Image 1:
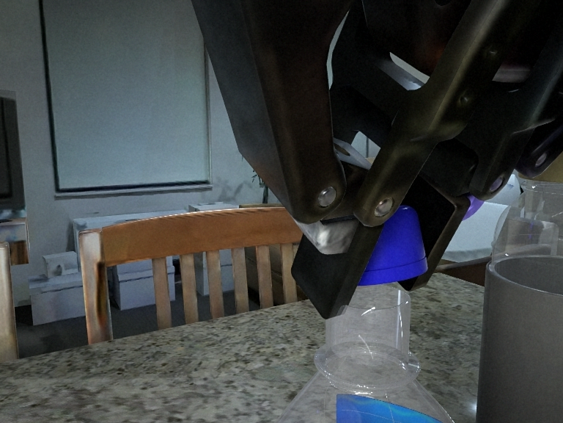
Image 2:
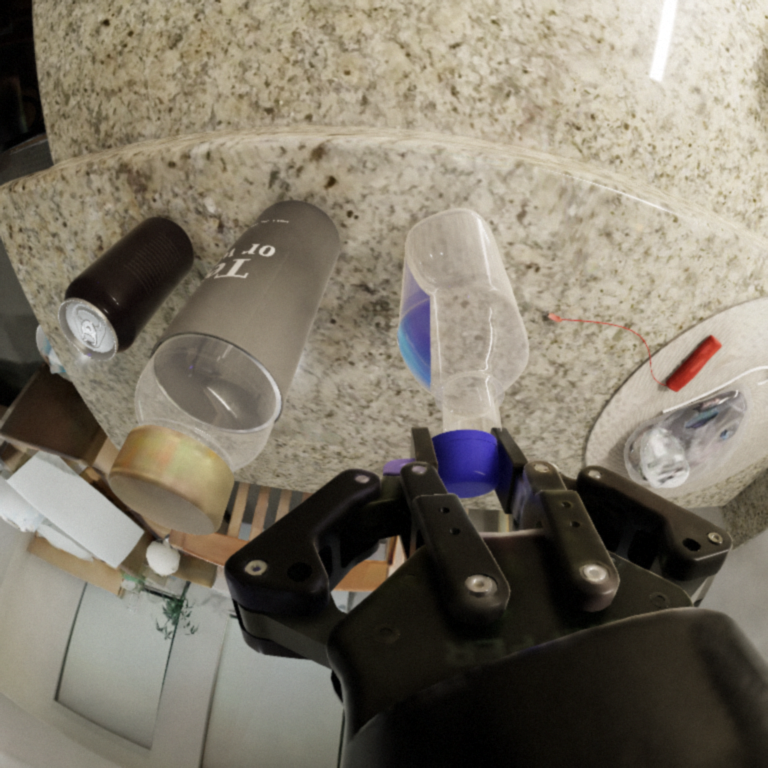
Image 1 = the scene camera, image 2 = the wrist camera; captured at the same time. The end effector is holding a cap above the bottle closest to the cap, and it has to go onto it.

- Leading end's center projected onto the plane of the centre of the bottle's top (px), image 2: [460, 434]
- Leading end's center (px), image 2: [461, 444]
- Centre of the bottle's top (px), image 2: [472, 433]
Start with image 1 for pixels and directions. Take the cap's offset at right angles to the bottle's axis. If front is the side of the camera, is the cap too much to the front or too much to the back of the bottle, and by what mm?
Too much to the back, 4.2 mm.
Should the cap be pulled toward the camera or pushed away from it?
pulled
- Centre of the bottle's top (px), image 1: [367, 295]
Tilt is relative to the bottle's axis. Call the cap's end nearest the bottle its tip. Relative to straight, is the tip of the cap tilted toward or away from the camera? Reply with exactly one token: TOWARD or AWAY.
TOWARD
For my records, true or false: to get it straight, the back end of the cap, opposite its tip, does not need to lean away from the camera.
True
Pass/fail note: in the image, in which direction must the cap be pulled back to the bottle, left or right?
Left
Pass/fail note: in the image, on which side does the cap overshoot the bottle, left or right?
Right
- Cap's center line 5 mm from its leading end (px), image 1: [375, 258]
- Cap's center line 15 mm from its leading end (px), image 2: [463, 478]
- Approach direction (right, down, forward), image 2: [0.08, -0.71, 0.70]
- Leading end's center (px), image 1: [377, 274]
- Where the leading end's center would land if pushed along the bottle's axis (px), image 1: [377, 291]
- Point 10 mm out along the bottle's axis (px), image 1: [368, 263]
